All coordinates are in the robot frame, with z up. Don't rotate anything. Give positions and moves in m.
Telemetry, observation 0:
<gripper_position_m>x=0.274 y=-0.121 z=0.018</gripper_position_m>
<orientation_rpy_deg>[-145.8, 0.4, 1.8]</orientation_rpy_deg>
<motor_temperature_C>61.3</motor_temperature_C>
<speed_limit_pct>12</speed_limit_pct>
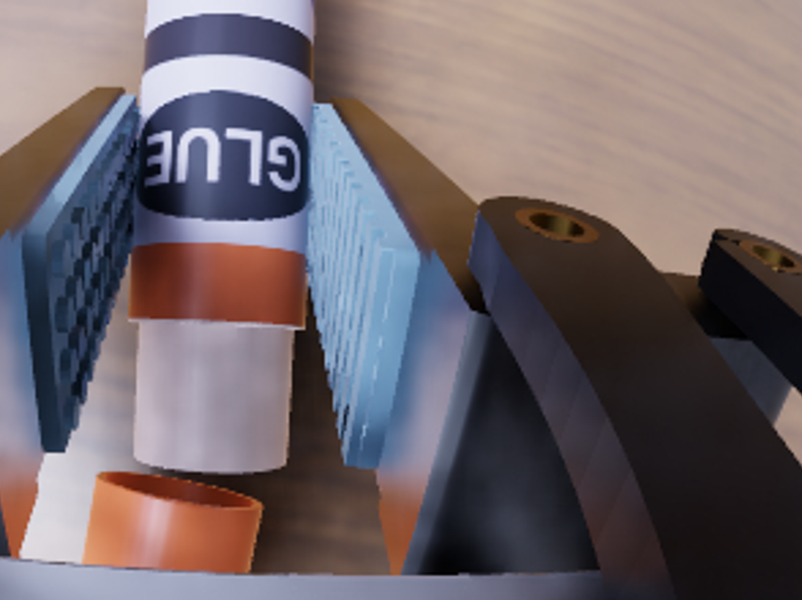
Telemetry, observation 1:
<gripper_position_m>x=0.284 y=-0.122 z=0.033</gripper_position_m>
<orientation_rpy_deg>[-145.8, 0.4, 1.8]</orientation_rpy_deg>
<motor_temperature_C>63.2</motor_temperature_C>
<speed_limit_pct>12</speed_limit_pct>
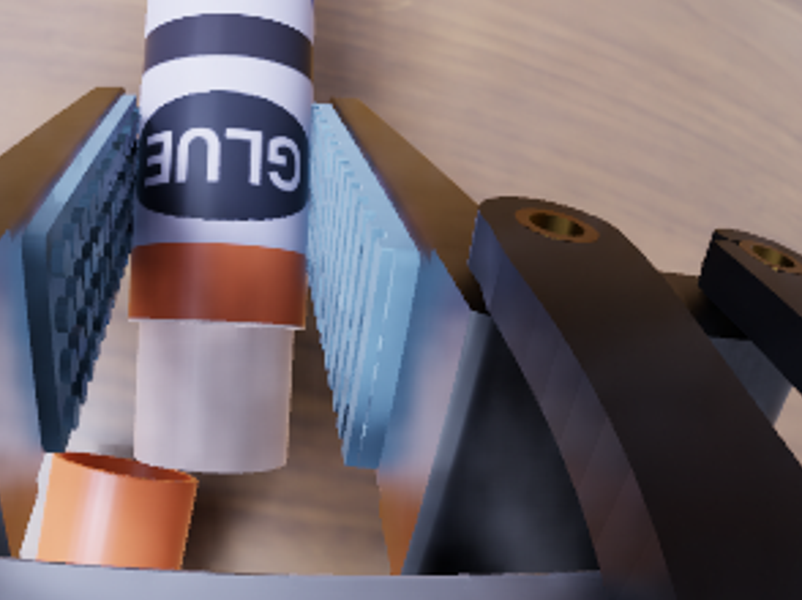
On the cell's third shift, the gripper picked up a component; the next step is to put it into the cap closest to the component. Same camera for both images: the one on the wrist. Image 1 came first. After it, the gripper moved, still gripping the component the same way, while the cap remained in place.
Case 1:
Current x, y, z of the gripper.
x=0.284 y=-0.122 z=0.033

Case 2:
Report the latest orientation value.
[-145.8, 0.4, 1.8]

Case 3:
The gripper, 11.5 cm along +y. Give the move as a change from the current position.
x=0.000 y=0.115 z=0.000
